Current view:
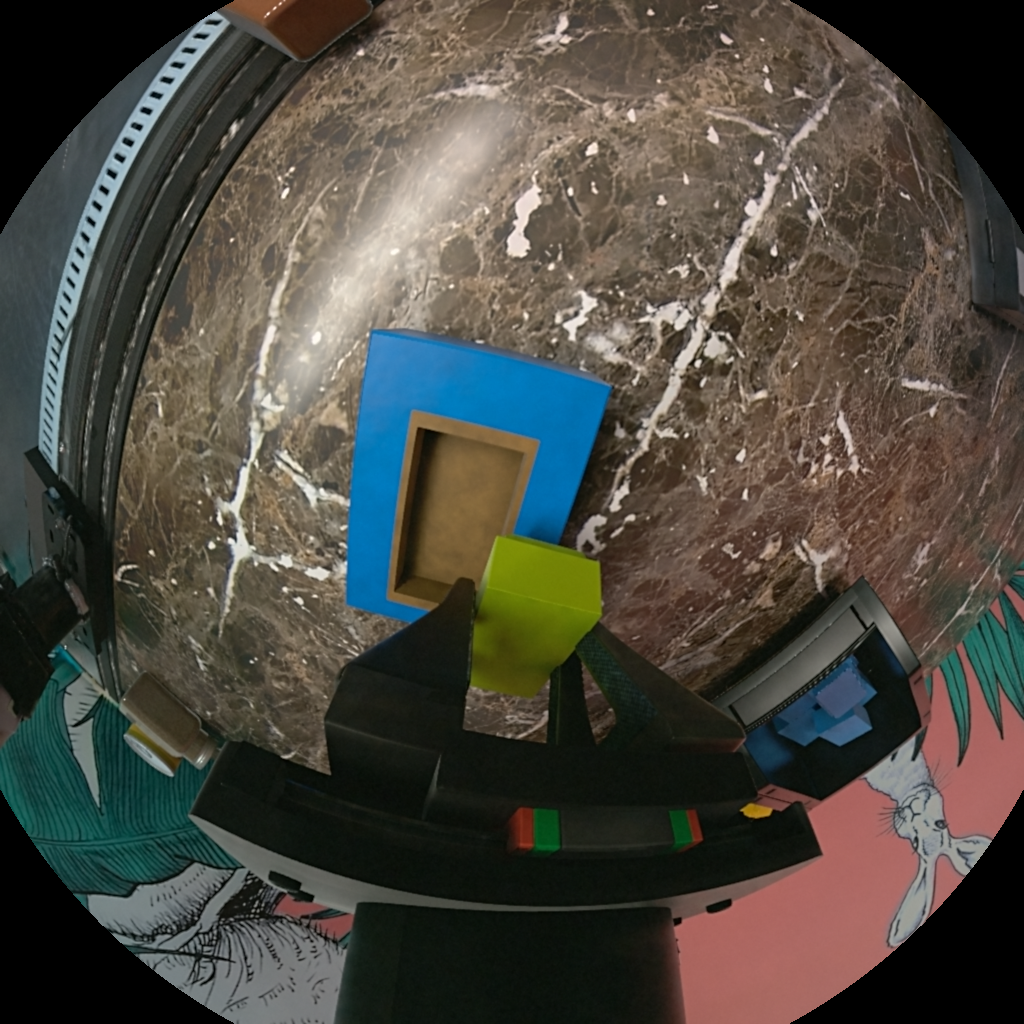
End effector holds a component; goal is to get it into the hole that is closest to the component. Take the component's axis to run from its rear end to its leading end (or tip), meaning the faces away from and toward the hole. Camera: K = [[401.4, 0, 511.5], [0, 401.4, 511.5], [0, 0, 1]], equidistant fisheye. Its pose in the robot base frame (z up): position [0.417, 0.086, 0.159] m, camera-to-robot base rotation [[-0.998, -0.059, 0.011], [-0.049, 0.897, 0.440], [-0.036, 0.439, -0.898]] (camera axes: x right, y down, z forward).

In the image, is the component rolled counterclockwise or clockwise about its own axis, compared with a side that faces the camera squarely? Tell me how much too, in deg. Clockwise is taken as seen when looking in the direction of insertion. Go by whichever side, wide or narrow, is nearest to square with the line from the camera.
clockwise, 12°

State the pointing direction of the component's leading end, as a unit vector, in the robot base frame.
[-0.07, -0.26, -0.96]

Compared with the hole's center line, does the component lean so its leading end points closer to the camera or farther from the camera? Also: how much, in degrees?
closer, 16°

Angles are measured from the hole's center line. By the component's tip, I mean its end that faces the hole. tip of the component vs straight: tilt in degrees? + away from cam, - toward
-16°

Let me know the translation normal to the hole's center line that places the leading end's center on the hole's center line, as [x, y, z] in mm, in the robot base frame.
[25.8, -19.0, 0.0]

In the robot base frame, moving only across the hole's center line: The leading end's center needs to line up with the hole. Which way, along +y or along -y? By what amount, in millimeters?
-y, 19.0 mm

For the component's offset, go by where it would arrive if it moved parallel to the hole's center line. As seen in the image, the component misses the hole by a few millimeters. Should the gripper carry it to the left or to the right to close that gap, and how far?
To the left, 27.8 mm

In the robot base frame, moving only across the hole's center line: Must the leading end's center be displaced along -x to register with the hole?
no

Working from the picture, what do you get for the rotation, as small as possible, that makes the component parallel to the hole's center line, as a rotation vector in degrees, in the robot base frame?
[15, -4, 0]

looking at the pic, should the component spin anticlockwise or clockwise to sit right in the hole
anticlockwise

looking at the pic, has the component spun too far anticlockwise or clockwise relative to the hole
clockwise

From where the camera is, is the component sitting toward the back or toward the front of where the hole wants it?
back

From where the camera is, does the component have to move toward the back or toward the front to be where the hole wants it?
front

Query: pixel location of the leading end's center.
(521, 596)

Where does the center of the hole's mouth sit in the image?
(452, 530)

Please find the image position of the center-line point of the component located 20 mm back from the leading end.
(515, 646)

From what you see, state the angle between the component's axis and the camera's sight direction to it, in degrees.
53°

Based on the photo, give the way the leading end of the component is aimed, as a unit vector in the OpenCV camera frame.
[0.11, -0.65, 0.75]

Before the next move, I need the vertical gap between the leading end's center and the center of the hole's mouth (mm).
10.4 mm

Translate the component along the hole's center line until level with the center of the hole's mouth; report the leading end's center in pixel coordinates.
(522, 579)
